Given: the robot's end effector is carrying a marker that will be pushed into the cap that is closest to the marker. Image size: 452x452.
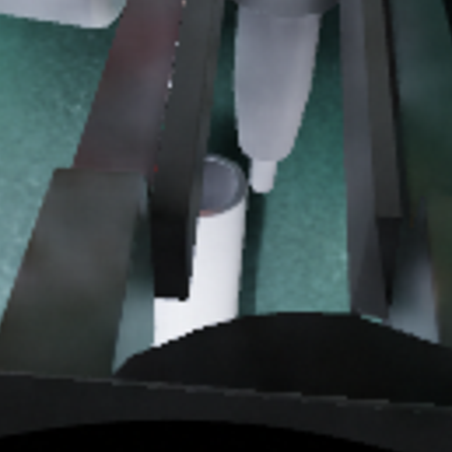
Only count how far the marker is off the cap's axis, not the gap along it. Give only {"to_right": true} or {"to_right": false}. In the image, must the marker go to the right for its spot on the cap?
{"to_right": false}
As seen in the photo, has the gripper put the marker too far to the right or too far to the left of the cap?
It has put it too far to the right.
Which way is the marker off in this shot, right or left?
It's off to the right.
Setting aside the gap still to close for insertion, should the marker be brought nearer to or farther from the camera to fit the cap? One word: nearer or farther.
farther
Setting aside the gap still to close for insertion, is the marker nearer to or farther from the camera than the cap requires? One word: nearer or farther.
nearer
